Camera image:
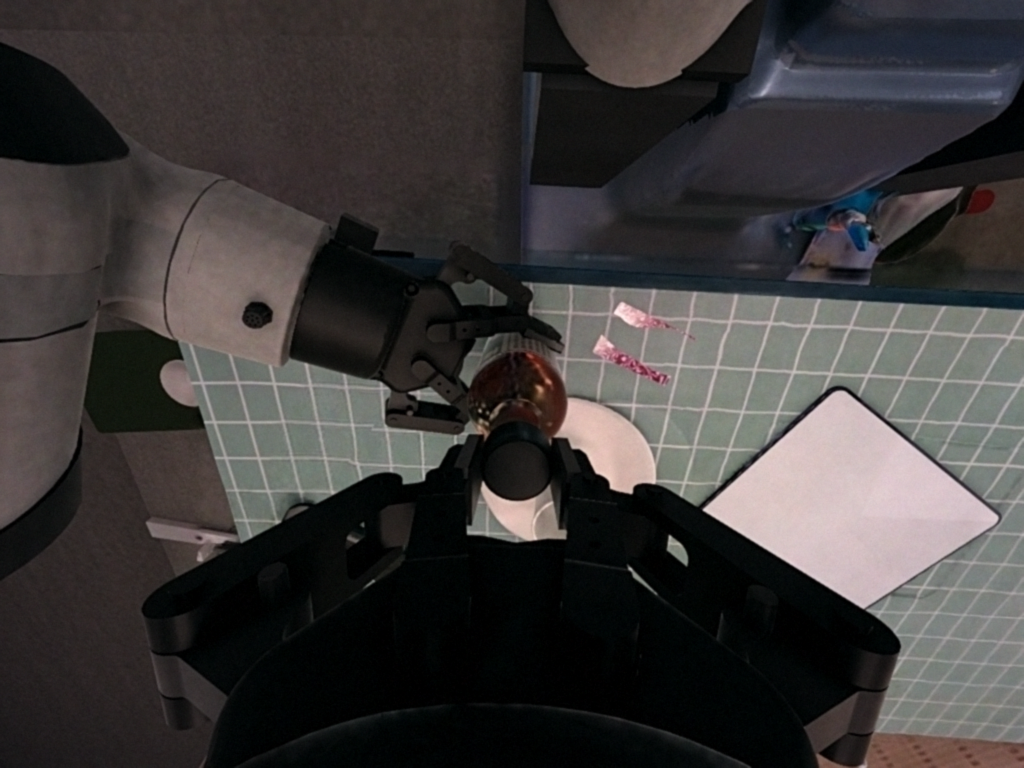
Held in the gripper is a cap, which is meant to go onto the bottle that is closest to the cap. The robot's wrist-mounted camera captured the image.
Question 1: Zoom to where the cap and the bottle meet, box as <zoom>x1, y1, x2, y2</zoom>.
<zoom>440, 350, 600, 510</zoom>
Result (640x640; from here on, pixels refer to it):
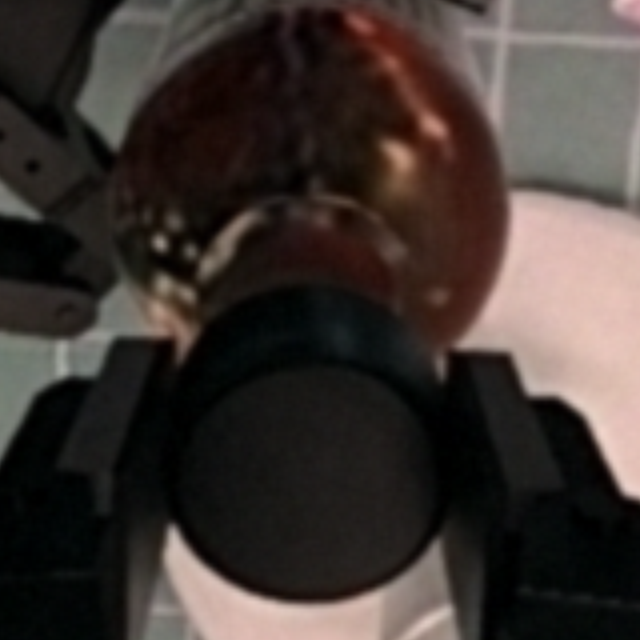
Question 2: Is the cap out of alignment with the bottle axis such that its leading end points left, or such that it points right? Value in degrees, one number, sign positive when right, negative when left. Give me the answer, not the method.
0
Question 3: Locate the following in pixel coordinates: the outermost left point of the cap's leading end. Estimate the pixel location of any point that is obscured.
(172, 405)
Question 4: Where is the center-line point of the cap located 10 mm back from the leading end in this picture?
(308, 454)
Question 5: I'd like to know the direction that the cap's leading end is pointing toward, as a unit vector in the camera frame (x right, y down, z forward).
[0.02, -0.30, 0.95]
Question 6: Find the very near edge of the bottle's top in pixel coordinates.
(307, 266)
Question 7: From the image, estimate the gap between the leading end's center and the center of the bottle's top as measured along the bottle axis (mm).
20.6
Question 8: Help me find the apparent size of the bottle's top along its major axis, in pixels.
196
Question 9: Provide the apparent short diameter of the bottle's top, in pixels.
172
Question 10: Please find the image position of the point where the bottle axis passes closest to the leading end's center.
(303, 445)
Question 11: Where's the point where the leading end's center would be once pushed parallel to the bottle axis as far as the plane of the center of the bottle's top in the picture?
(310, 321)
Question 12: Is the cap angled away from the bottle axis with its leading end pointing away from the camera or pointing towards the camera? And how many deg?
4 degrees away
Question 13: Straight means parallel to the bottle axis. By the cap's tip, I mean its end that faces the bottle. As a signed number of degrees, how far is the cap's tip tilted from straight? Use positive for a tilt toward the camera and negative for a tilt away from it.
-4°
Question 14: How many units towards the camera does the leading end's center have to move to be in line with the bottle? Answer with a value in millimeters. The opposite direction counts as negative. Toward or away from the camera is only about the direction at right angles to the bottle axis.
-4.9
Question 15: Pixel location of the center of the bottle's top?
(305, 355)
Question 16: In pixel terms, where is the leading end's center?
(308, 408)
